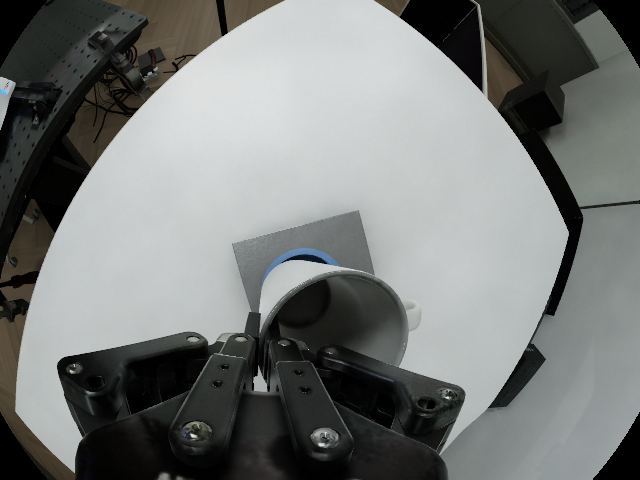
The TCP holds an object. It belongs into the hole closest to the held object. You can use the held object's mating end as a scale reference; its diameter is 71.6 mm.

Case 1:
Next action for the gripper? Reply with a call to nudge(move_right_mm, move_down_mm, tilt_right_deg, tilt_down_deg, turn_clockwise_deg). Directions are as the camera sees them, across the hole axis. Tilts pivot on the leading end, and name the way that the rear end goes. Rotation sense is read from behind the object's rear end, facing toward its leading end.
nudge(9.2, -2.0, -4, -2, 0)
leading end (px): (296, 294)
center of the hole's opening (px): (305, 291)
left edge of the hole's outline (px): (267, 292)
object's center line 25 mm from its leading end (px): (301, 301)
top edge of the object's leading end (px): (296, 259)
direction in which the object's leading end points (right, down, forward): [-0.26, -0.02, 0.96]
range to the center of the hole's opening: 25.5 cm

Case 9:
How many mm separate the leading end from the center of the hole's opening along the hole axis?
Can't tell exactly from nearly end-on: roughly 0 to 11 mm. A side view would settle it.
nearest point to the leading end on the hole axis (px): (305, 292)
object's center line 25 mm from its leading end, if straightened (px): (299, 300)
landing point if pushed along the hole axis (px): (296, 293)
